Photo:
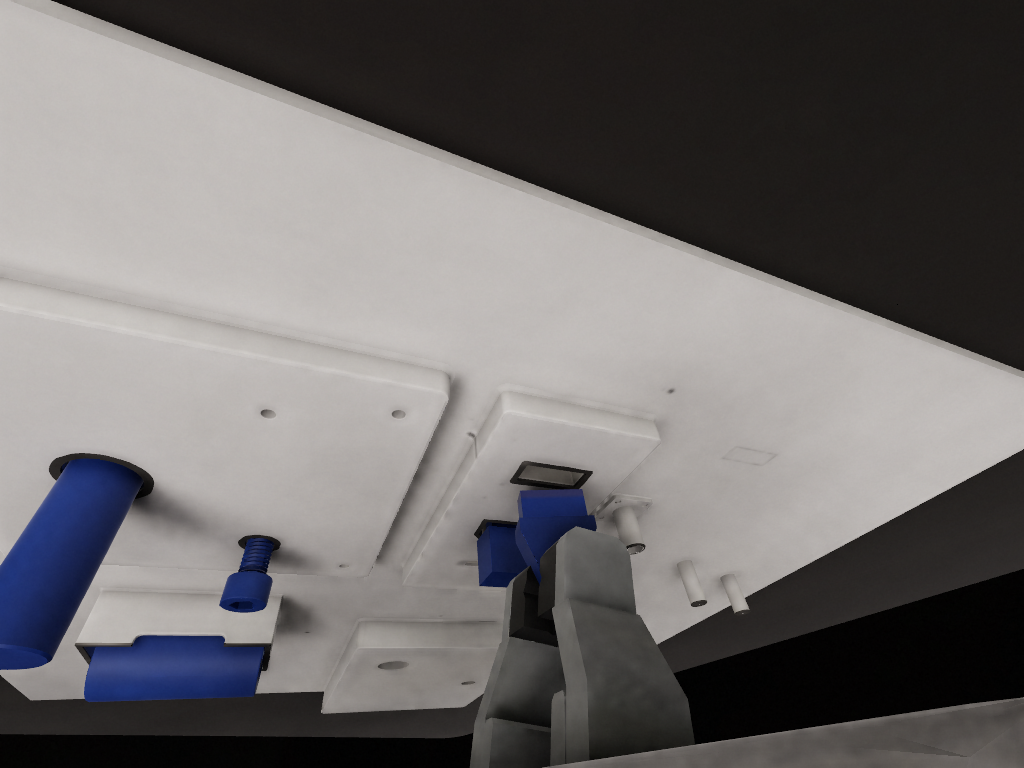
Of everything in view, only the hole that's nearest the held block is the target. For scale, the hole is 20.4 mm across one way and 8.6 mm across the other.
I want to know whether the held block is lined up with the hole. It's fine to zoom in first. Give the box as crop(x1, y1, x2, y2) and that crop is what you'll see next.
crop(510, 410, 660, 560)
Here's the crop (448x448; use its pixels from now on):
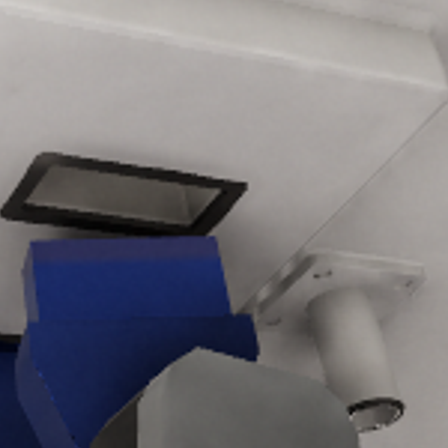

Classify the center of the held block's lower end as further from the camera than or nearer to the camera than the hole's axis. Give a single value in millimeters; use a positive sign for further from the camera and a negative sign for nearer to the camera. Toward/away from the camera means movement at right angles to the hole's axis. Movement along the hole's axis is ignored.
-1.2

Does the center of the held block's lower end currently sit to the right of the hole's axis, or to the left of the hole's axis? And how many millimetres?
left, 1.7 mm

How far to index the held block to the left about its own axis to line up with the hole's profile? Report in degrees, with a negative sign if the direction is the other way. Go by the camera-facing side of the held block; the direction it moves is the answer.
-16

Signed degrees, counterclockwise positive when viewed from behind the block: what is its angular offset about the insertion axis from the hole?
+16

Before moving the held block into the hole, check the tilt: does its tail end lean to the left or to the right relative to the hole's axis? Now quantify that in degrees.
left, 1°

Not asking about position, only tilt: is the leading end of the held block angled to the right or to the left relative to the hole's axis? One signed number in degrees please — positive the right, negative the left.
1

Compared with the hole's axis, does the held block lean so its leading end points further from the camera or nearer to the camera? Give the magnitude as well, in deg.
nearer, 3°

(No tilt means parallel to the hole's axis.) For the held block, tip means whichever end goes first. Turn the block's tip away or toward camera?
away
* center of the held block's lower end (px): (118, 254)
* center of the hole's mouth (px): (125, 200)
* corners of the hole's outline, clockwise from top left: (52, 164), (230, 190), (191, 233), (18, 210)
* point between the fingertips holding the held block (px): (158, 433)
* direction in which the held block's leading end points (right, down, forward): [-0.09, -0.76, 0.64]
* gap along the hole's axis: 6.7 mm
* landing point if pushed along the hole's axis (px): (107, 197)
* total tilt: 4°
